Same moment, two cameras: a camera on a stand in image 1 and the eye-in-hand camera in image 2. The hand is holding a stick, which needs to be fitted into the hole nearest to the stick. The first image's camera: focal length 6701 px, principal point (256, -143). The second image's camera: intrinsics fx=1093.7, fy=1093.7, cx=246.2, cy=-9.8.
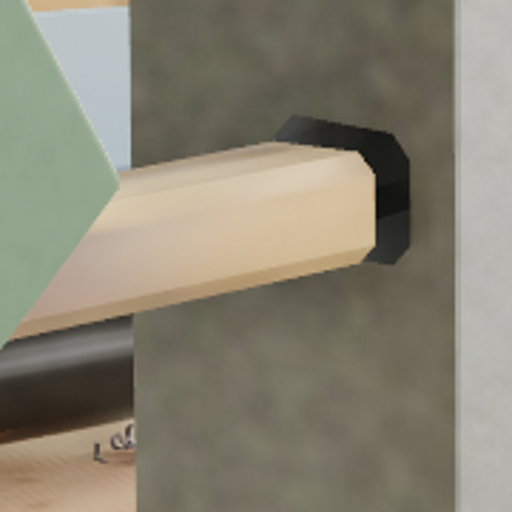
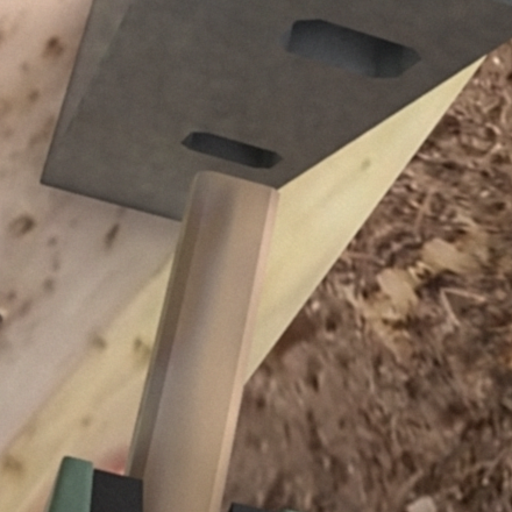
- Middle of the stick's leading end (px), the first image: (316, 202)
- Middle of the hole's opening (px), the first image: (342, 189)
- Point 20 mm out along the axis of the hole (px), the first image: (210, 229)
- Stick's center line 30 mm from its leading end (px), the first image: (111, 244)
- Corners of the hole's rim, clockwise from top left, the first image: (274, 110), (410, 136), (411, 269), (275, 241)
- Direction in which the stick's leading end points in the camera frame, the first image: [0.66, -0.10, 0.75]
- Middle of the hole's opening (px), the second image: (231, 150)
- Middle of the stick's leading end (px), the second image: (235, 187)
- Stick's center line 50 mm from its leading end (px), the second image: (171, 489)
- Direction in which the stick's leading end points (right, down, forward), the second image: [0.20, -0.86, 0.47]
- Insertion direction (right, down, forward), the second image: [0.20, -0.89, 0.41]
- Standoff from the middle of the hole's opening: 6.4 mm
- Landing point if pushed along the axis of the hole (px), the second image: (242, 153)
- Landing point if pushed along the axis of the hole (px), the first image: (357, 189)
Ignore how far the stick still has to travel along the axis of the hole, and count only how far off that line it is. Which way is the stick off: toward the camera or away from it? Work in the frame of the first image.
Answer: Toward the camera, 2.0 mm.
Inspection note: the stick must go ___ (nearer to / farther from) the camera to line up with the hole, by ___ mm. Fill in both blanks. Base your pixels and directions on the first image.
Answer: Farther from, 2.0 mm
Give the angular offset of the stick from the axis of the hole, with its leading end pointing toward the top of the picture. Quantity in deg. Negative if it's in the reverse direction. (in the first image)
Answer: -3
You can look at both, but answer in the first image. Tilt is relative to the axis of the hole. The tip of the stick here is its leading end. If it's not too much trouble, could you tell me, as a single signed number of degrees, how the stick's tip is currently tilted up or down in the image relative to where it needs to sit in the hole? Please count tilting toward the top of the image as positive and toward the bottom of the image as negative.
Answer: -3°
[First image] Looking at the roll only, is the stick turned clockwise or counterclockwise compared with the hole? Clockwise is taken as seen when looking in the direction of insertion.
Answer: Counterclockwise
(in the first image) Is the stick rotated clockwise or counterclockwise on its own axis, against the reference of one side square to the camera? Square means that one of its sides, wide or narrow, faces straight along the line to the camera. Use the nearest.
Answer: Clockwise
